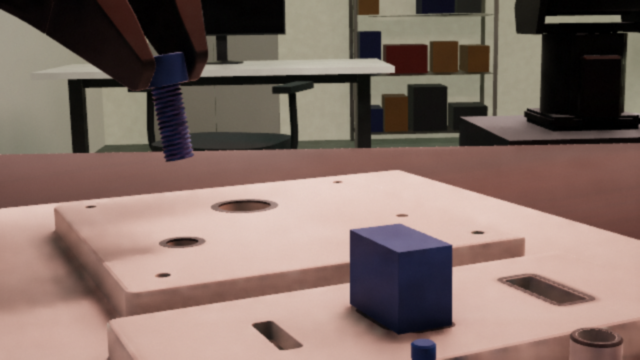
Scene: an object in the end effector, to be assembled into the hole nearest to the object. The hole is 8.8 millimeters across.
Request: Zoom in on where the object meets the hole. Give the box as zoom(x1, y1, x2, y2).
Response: zoom(80, 0, 340, 260)
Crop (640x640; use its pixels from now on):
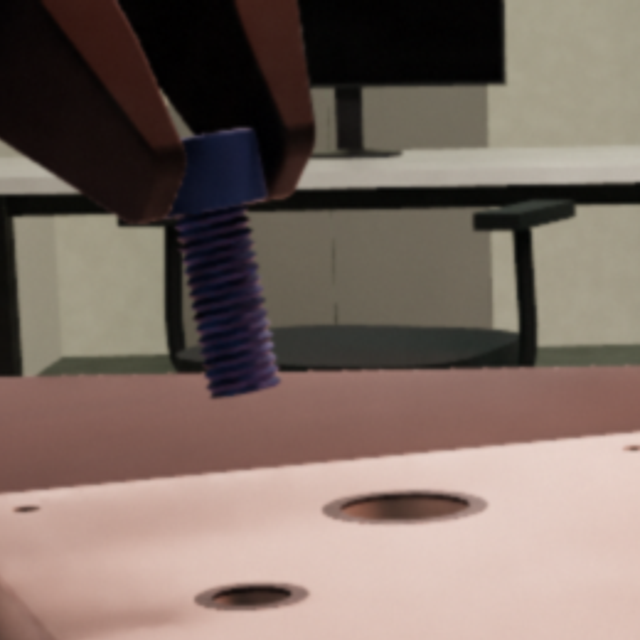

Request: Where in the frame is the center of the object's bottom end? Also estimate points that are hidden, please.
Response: (244, 390)

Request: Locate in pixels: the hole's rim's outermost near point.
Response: (252, 605)

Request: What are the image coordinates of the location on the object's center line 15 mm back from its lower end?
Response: (217, 255)

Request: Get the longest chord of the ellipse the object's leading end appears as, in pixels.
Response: 75 px

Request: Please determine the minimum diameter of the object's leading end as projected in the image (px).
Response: 7 px

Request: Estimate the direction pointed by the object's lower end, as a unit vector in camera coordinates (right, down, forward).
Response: [0.18, 0.97, 0.15]

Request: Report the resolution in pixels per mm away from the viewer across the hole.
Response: 2.2

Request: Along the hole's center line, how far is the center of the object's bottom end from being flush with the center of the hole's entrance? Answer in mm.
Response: 23.2 mm

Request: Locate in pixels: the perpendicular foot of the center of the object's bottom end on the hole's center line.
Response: (242, 390)

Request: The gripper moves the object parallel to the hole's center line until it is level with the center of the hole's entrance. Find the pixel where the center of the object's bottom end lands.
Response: (254, 596)

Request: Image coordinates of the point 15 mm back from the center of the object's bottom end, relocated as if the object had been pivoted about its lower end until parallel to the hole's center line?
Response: (238, 253)

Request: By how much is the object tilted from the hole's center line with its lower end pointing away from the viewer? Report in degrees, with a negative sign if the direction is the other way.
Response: -3

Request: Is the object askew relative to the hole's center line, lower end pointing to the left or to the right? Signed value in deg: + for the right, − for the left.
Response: 9

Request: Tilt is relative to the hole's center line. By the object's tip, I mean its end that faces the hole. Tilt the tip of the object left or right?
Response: Left

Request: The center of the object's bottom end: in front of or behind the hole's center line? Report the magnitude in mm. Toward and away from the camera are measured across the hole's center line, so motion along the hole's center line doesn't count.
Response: in front, 0.3 mm

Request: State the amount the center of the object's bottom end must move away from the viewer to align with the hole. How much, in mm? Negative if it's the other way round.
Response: 0.3

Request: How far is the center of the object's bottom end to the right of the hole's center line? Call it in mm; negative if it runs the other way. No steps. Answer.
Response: 0.3
